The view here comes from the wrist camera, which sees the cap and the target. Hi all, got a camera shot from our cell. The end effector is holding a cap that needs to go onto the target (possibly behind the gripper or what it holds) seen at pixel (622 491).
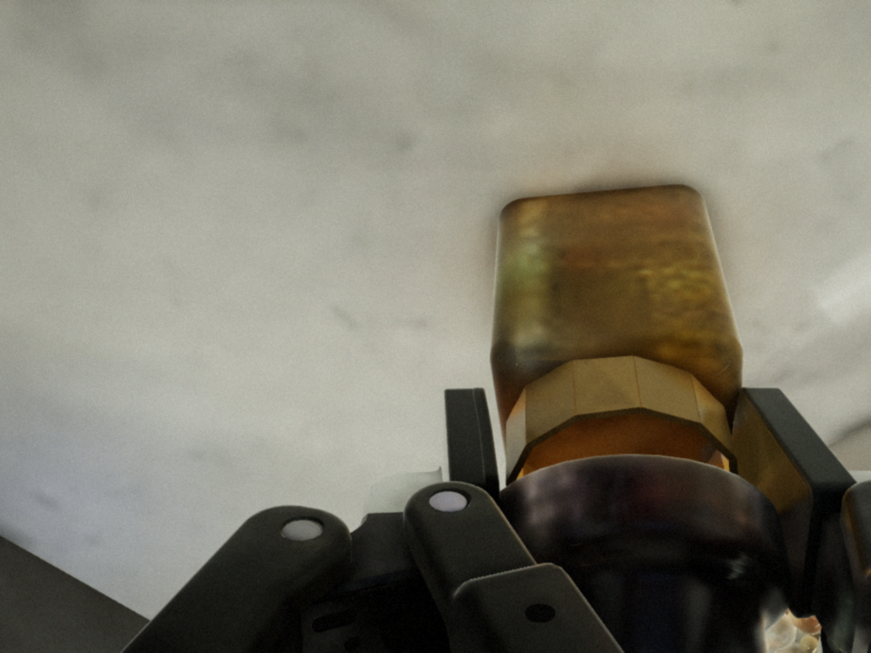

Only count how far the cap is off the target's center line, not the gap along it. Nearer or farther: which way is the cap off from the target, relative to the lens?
Nearer
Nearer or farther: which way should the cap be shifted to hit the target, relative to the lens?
Farther
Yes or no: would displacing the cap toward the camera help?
No
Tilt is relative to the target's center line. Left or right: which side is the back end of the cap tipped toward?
Left
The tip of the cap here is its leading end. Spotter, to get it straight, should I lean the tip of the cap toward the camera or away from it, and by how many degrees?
Away from the camera, 10°
